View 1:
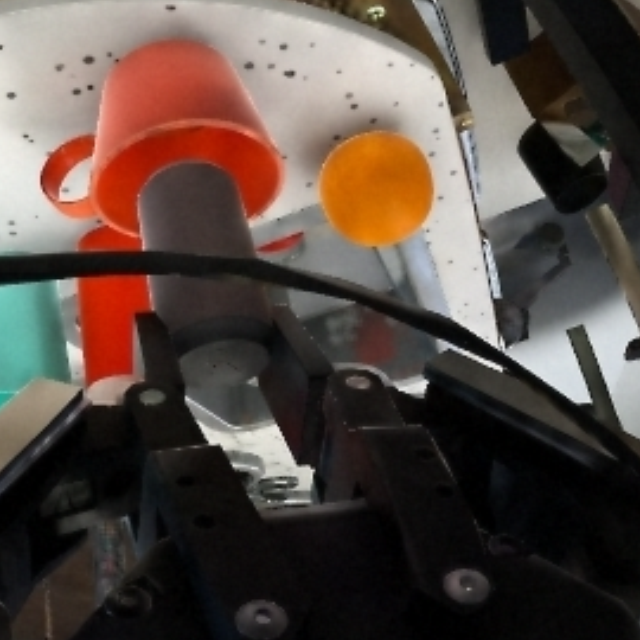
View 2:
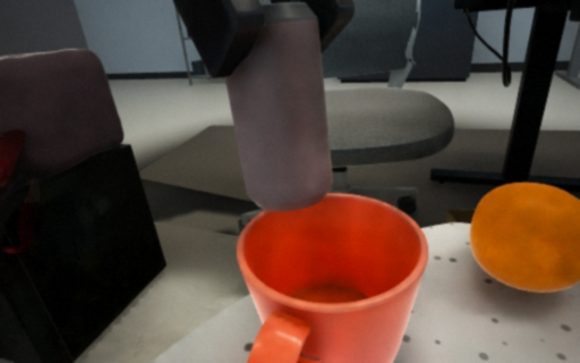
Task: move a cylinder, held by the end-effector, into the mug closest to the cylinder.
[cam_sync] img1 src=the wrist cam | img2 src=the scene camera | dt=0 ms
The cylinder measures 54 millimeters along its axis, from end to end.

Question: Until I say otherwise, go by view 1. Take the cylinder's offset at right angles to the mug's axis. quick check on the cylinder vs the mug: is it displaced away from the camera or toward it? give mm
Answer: toward the camera, 14.1 mm
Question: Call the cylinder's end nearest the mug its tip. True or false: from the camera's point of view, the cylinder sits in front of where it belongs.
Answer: True
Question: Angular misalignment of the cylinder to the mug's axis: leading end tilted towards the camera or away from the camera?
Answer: Away
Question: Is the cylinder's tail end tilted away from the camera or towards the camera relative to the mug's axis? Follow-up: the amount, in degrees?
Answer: 5.5° towards
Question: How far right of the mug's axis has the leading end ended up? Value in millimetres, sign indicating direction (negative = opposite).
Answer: -0.6
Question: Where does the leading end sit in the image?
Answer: (186, 189)
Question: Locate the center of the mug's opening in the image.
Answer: (188, 188)
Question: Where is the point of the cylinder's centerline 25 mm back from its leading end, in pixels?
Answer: (201, 263)
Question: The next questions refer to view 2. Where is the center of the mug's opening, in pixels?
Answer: (329, 238)
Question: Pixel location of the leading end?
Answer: (291, 195)
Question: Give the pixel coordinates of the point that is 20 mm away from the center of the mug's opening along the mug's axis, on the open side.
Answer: (327, 180)
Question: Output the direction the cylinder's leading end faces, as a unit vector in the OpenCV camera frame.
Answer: [0.13, 0.93, 0.35]
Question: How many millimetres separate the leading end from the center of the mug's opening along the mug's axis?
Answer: 11.2 mm
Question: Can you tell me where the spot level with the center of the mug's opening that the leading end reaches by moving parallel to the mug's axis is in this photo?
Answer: (293, 225)
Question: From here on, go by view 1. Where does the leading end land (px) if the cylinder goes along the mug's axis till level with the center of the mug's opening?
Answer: (180, 158)
